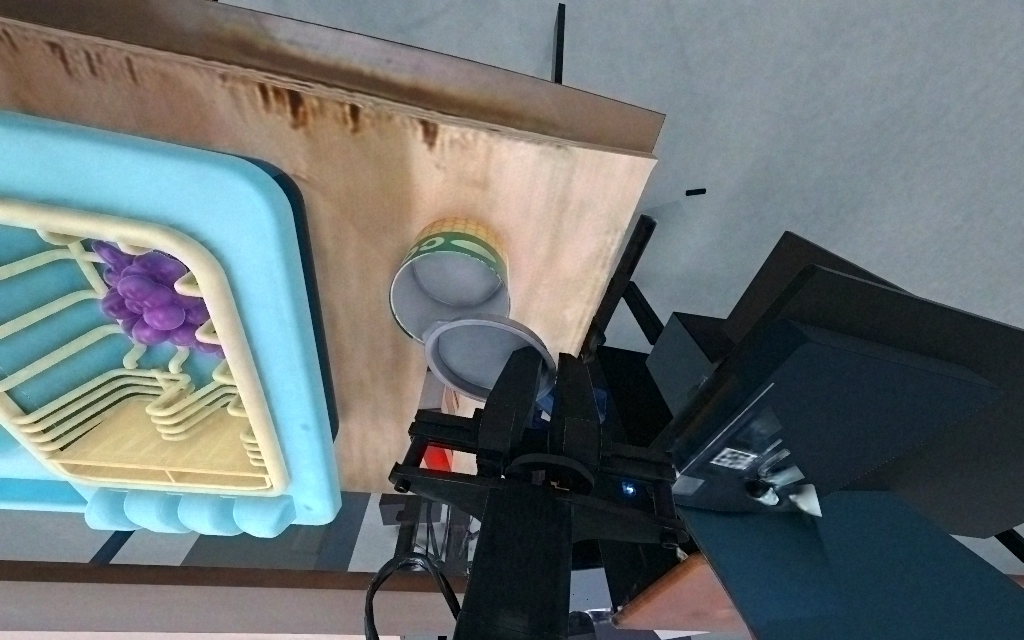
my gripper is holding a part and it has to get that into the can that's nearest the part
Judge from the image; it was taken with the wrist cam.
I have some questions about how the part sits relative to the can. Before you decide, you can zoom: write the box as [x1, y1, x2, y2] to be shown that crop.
[320, 110, 690, 480]
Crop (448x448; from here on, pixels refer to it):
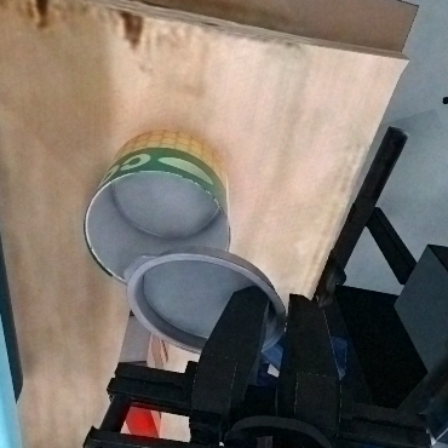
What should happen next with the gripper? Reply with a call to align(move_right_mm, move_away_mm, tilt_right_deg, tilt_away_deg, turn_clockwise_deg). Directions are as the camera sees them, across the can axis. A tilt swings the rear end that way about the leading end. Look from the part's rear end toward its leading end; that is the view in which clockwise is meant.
align(-24.6, -7.4, 11, -12, 0)
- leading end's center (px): [210, 296]
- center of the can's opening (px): [158, 236]
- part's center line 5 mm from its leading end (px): [207, 305]
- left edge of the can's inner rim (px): [87, 228]
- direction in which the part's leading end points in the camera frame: [0.19, -0.70, 0.69]
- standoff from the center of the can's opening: 29.1 mm
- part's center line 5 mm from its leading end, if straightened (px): [209, 304]
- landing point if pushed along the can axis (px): [210, 255]
